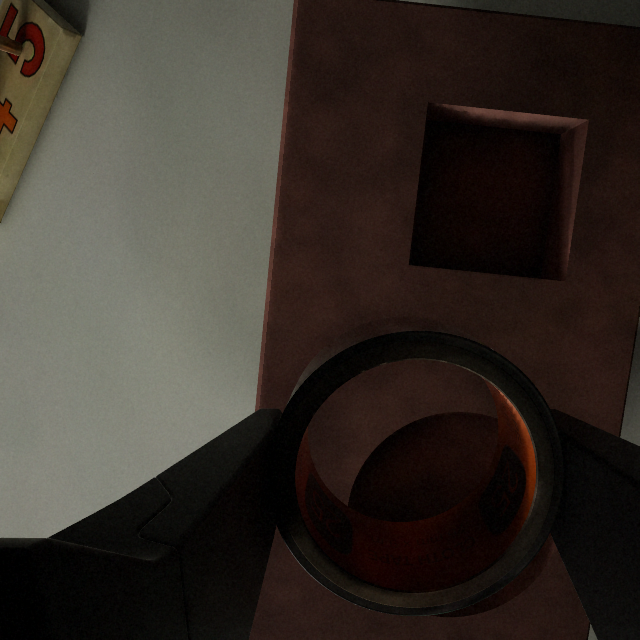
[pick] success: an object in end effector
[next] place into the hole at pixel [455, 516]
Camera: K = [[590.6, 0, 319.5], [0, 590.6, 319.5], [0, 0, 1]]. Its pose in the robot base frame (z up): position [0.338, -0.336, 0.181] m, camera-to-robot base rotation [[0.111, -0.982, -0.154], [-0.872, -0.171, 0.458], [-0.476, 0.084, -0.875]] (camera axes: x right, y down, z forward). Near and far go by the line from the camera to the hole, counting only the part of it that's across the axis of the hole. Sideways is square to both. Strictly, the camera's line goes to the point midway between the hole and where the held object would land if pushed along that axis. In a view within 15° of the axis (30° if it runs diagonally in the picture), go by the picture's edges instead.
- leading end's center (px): (402, 431)
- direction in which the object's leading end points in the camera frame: [0.05, -0.10, 0.99]
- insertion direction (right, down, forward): [0.00, -0.10, 0.99]
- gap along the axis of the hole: 21 mm
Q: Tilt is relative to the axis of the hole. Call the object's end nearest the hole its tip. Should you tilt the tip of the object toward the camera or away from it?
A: toward
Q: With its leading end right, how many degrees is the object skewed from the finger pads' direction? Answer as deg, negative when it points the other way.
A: 0
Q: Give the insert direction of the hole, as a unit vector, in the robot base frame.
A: [-0.05, 0.48, -0.88]
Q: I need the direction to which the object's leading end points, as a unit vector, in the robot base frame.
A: [-0.05, 0.43, -0.90]
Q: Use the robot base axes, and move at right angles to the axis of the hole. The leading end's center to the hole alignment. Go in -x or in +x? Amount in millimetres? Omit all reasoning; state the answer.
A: 25 mm -x
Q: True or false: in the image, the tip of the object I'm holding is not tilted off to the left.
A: True
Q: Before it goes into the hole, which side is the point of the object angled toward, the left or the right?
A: It's angled toward the right.
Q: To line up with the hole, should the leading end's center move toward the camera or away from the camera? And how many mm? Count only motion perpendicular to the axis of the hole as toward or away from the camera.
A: 32 mm away
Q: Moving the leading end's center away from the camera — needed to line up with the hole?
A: yes
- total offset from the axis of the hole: 32 mm
